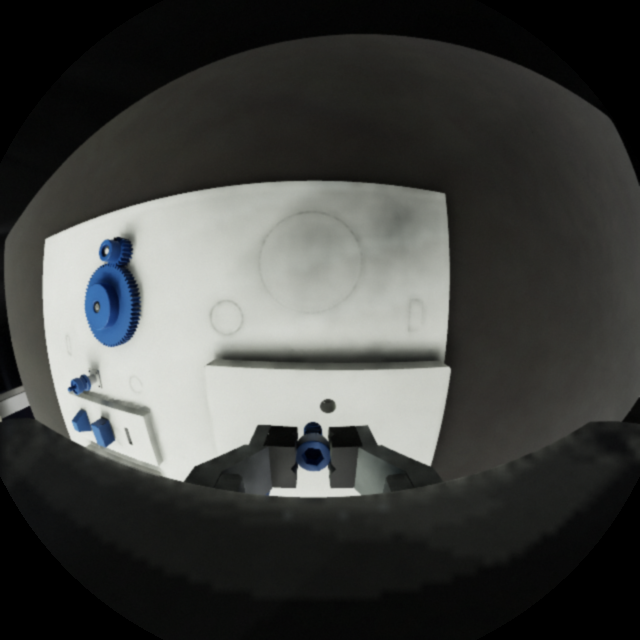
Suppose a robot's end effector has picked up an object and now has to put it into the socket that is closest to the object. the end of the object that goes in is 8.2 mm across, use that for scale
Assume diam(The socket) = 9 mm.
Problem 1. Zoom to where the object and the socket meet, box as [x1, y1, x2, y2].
[240, 350, 380, 490]
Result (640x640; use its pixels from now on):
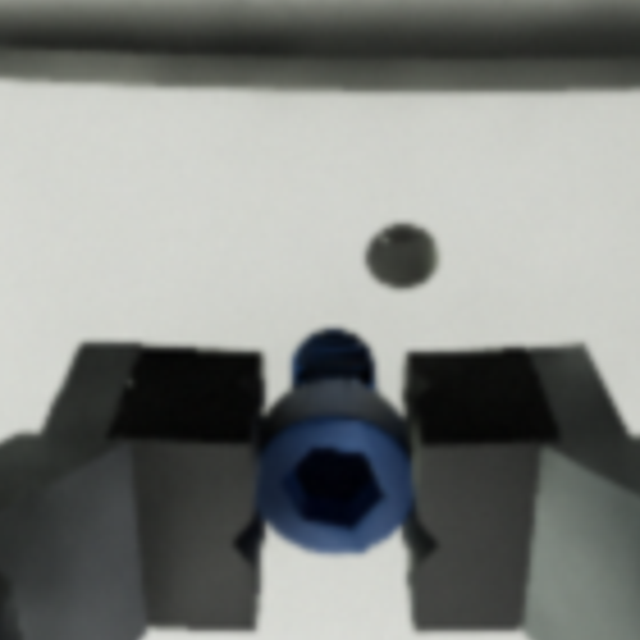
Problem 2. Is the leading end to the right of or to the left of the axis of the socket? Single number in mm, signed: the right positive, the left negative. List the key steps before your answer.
Leading end at (333, 364), socket at (402, 257)
Gap along the axis ≈ 31.7 mm
Pushed straight in, it lands at (340, 232)
Its miss has a component of 62.3 px to the left
Scale that way ≈ 7.95 px/mm
Offset = 62.3 / 7.95 = 7.8 mm
Answer: -7.8
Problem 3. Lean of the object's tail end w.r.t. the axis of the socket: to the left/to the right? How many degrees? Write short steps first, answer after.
Leading end at (333, 364)
20 mm back along its center line: (331, 445)
If it were straight, that would be at (326, 485)
The difference has a component of 5.9 px to the right
At about 12.03 px/mm, that's 5.9 / 12.03 = 0.5 mm
Its tail end leans asin(0.5 / 20) = 1° that way, so its leading end points to the left
Answer: right, 1°
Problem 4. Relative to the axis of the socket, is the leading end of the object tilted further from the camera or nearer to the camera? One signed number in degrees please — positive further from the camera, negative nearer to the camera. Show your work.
If it were straight, the object would be seen about 32° from end-on
It's seen about 20° from end-on
Its tail end leans 32 - 20 = 12° nearer to the camera, so its leading end points further from the camera
Answer: 12
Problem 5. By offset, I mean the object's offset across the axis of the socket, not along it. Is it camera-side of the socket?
Yes.
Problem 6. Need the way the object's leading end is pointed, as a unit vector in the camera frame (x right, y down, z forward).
[-0.02, 0.09, 1.00]
